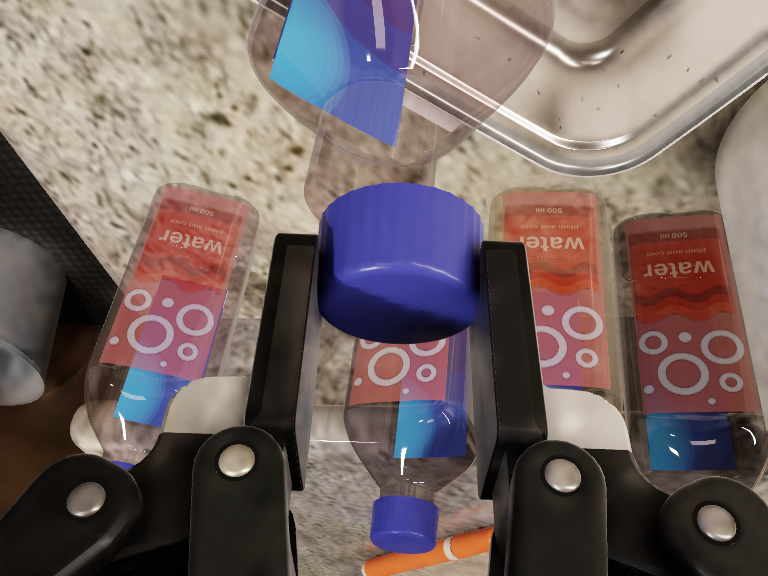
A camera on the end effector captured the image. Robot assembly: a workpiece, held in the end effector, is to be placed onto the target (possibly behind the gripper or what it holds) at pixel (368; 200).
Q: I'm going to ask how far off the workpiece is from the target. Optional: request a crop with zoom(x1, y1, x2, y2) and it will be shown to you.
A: zoom(130, 20, 520, 410)
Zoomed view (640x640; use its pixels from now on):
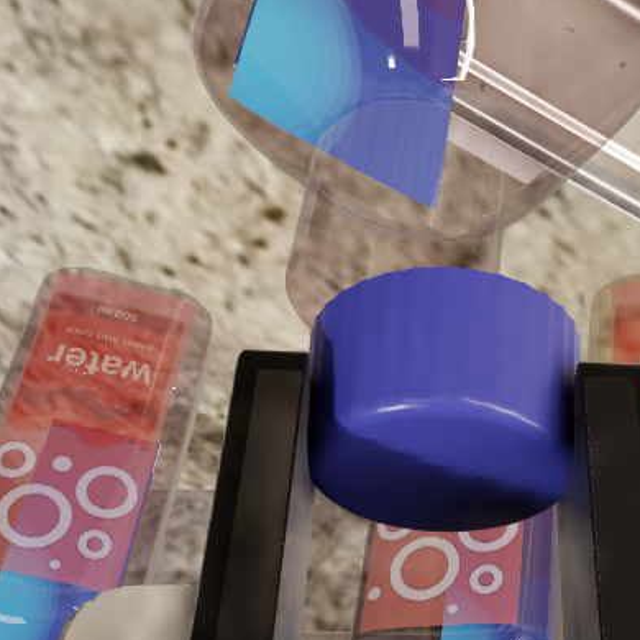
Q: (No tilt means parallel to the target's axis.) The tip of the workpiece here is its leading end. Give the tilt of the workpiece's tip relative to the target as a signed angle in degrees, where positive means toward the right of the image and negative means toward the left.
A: -4.4°
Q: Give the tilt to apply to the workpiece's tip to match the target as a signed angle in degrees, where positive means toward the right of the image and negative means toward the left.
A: +4.4°
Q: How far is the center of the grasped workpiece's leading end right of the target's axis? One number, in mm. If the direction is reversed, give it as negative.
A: 7.1
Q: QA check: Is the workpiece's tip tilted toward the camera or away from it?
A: The tip is tilted 6.0° toward the camera.
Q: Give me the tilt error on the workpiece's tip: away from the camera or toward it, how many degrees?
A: Toward the camera, 6.0°
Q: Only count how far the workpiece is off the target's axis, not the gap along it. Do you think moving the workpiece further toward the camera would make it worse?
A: Yes
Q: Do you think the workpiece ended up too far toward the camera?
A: Yes
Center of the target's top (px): (391, 296)
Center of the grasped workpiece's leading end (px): (444, 349)
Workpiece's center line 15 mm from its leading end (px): (440, 464)
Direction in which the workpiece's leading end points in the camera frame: [0.04, -0.87, 0.49]
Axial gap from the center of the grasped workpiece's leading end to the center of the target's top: 8.9 mm
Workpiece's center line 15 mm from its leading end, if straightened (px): (431, 455)
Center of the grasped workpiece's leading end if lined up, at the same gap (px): (382, 353)
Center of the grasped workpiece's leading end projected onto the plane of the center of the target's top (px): (452, 291)
